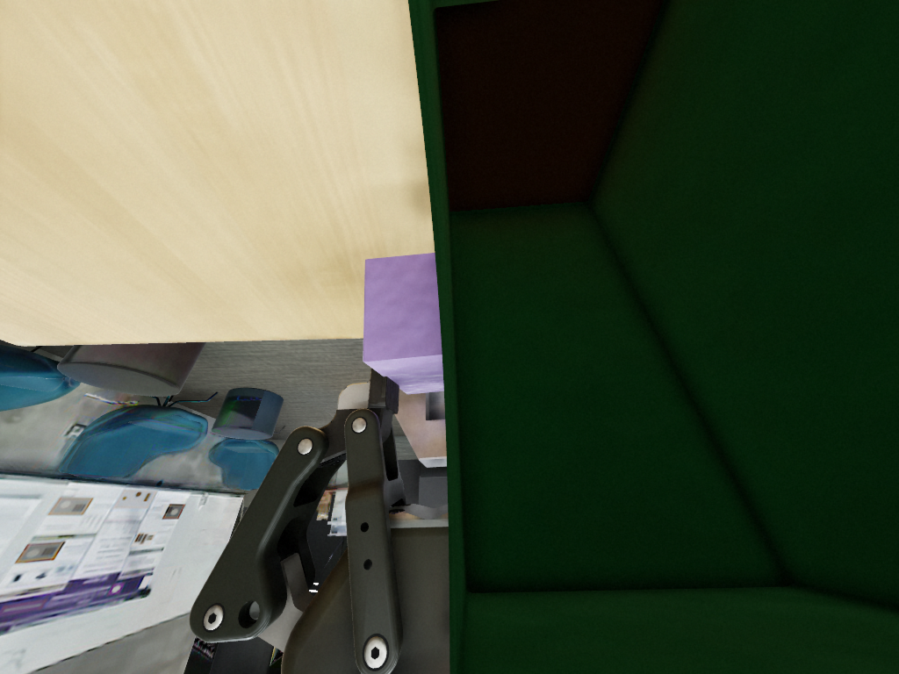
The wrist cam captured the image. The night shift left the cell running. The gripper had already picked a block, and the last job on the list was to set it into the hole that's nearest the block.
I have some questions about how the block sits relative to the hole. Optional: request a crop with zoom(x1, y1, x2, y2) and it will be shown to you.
zoom(230, 130, 560, 460)
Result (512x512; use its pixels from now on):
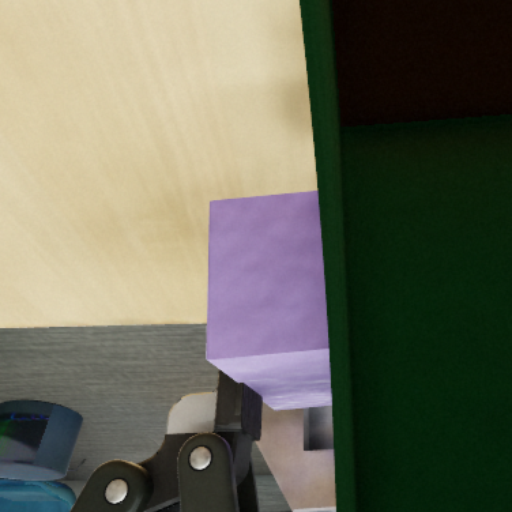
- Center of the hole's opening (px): (353, 396)
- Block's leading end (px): (320, 356)
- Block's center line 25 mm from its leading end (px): (314, 336)
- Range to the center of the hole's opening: 16.0 cm
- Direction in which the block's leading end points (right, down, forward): [0.03, 0.33, 0.94]
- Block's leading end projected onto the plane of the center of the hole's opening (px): (322, 365)
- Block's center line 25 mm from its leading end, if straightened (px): (311, 320)
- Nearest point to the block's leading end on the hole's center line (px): (352, 388)
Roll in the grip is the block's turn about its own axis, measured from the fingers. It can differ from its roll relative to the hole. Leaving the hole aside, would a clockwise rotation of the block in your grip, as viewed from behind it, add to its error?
No
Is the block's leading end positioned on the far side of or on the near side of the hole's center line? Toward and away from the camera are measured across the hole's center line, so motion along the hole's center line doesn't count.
Far side
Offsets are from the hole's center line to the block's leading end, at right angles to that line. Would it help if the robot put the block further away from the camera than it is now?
No
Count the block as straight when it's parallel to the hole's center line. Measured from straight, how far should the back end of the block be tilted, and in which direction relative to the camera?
13°, away from the camera
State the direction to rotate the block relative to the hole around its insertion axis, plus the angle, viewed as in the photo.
clockwise, 2°
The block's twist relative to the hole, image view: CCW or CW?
CCW
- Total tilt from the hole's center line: 13°
